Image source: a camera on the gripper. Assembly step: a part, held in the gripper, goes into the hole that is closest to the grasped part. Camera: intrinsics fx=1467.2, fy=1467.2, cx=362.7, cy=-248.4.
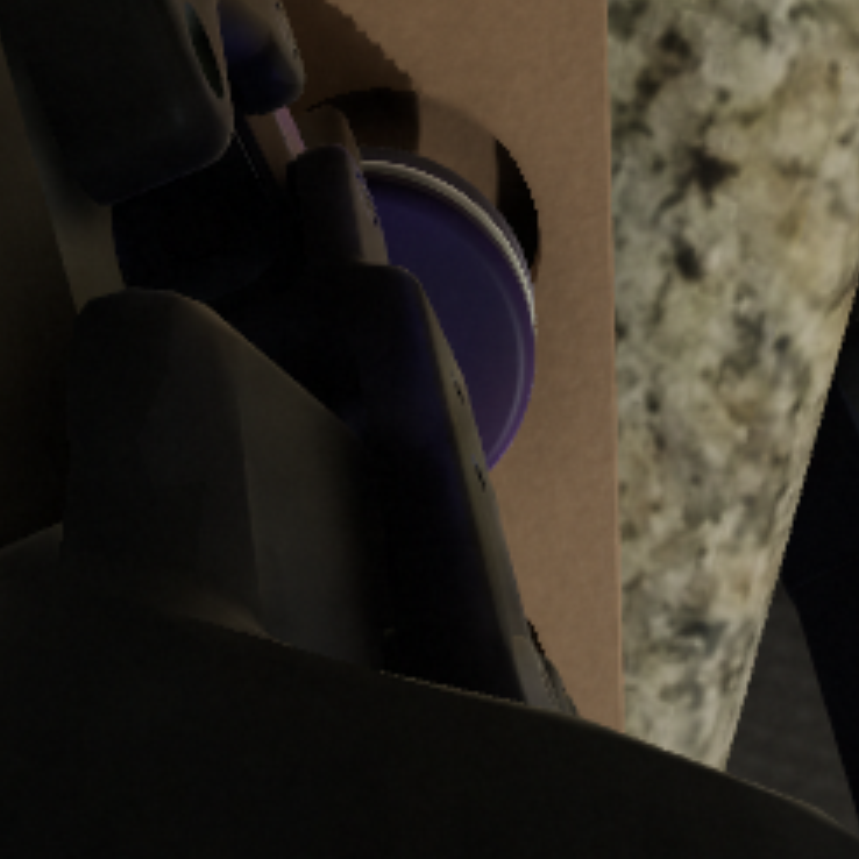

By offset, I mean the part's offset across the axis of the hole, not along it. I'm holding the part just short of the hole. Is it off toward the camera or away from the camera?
It's off away from the camera.
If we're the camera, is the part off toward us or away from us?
away from us
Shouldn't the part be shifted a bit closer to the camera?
Yes
